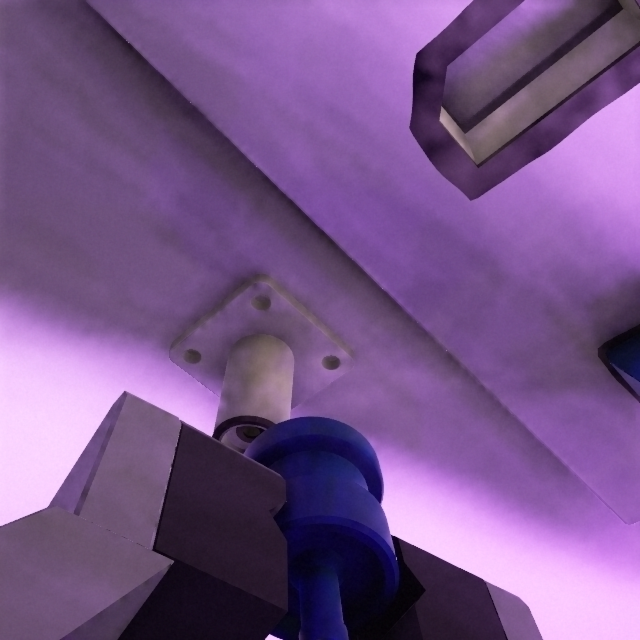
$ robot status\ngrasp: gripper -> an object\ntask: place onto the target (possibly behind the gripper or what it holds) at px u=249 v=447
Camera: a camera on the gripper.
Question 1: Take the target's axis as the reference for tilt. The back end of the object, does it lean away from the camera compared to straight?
No
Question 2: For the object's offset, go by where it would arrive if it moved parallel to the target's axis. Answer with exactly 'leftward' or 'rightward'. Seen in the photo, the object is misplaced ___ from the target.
rightward
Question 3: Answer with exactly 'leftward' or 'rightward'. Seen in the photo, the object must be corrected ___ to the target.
leftward
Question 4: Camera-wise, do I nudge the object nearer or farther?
farther
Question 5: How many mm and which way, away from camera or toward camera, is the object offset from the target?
4.9 mm toward the camera.
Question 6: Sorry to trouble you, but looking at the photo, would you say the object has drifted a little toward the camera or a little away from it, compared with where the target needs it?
toward
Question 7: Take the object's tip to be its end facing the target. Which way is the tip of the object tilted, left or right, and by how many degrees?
Left, 4 degrees
